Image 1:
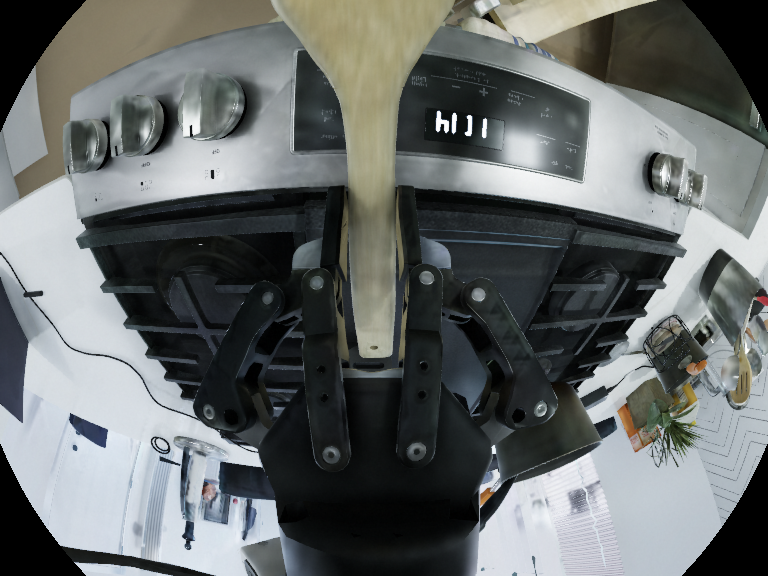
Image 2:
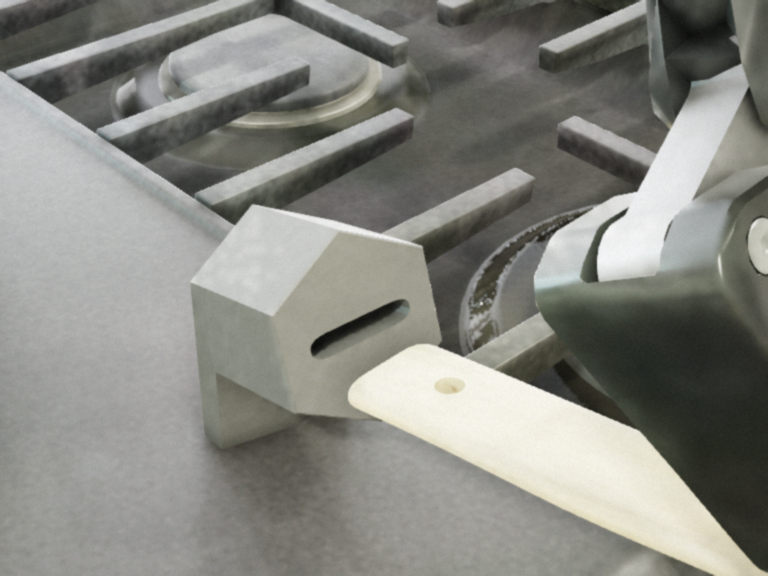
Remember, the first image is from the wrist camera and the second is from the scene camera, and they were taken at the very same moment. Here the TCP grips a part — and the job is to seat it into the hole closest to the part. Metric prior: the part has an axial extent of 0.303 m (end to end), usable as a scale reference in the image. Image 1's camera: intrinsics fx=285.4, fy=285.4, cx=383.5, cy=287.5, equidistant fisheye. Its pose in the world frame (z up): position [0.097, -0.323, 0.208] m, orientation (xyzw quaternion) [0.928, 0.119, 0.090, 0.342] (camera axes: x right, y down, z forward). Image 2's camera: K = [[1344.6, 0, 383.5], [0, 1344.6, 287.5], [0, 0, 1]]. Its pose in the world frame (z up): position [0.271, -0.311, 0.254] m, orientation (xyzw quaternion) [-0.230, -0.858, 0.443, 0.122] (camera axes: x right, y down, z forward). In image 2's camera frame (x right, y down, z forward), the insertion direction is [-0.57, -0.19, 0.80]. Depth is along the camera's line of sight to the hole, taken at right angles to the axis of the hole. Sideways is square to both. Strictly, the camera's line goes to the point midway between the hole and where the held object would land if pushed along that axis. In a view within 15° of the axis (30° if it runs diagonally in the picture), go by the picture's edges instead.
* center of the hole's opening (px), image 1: (368, 365)
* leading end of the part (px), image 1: (376, 355)
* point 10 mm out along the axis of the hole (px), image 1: (370, 362)
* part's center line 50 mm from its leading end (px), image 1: (374, 321)
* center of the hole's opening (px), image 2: (361, 328)
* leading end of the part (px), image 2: (384, 371)
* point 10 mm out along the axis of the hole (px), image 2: (387, 338)
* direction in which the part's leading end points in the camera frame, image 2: [-0.73, -0.27, 0.63]
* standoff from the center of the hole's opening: 13.5 mm
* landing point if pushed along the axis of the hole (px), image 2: (350, 356)
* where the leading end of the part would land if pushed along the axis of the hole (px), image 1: (373, 360)
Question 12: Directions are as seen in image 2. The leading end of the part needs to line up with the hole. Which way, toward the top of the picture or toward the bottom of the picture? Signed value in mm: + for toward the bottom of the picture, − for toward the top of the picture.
-6.7
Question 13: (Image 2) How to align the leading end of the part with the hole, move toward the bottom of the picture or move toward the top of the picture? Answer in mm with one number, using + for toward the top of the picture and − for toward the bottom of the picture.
6.7
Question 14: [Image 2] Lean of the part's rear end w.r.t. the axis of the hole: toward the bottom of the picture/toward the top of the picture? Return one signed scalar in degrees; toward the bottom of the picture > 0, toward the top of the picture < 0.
0
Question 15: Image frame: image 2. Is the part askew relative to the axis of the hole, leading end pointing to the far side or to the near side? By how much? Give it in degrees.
near side, 14°
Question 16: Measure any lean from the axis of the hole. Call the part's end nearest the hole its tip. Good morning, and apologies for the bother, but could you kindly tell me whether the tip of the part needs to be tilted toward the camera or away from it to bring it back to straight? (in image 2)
Away
